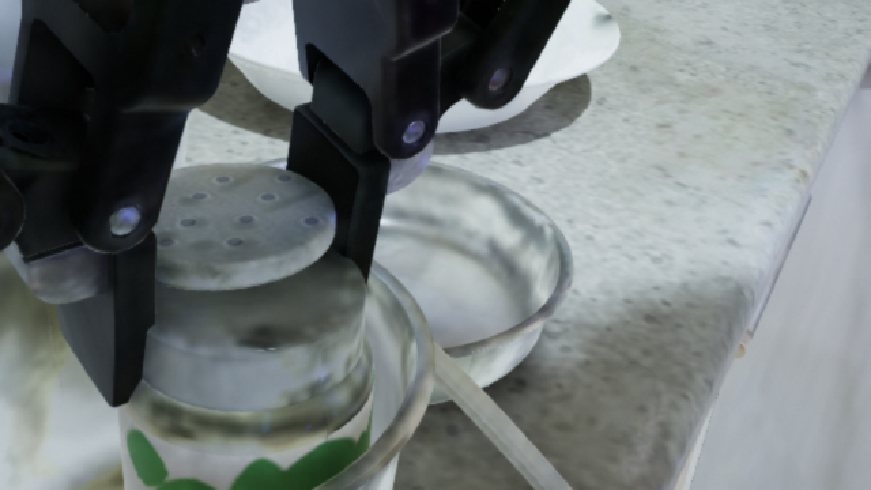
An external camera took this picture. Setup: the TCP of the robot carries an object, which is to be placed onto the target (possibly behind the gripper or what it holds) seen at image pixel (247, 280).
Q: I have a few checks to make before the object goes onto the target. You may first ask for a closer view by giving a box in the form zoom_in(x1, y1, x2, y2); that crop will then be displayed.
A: zoom_in(40, 40, 490, 490)
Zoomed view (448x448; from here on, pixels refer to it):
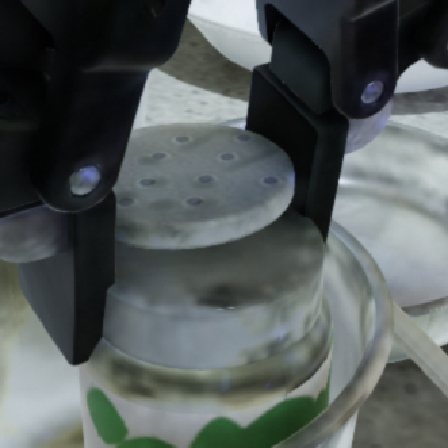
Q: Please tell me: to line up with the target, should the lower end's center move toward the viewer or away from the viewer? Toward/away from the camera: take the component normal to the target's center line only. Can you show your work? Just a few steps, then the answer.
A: Lower end at (182, 193), target at (207, 239)
Gap along the axis ≈ 5.3 mm
Pushed straight on, it lands at (183, 218)
Its miss has a component of 21.1 px away from the viewer
Scale that way ≈ 3.03 px/mm
Offset = 21.1 / 3.03 = 7.0 mm
Answer: toward
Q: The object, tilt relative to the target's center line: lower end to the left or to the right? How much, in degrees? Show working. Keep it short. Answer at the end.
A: Lower end at (182, 193)
10 mm back along its center line: (179, 141)
If it were straight, that would be at (181, 142)
The difference has a component of 2.6 px to the left
At about 6.01 px/mm, that's 2.6 / 6.01 = 0.4 mm
Its upper end leans asin(0.4 / 10) = 2° that way, so its lower end points to the right
Answer: 2° right
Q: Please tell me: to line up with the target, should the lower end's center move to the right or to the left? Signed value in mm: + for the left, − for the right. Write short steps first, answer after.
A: Lower end at (182, 193), target at (207, 239)
Gap along the axis ≈ 5.3 mm
Pushed straight on, it lands at (183, 218)
Its miss has a component of 24.0 px to the left
Scale that way ≈ 5.82 px/mm
Offset = 24.0 / 5.82 = 4.1 mm
Answer: -4.1
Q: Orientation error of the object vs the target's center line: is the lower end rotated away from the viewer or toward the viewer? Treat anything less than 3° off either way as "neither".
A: neither
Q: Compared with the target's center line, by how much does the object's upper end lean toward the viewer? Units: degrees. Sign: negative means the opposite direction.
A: -1
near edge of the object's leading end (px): (181, 252)
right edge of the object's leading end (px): (294, 188)
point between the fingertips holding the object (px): (178, 283)
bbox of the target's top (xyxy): [83, 181, 325, 310]
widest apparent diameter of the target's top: 242 px
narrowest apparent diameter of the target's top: 129 px
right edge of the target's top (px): (325, 237)
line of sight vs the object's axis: 61°
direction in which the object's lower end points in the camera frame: [-0.05, 0.87, 0.49]
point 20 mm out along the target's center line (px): (207, 136)
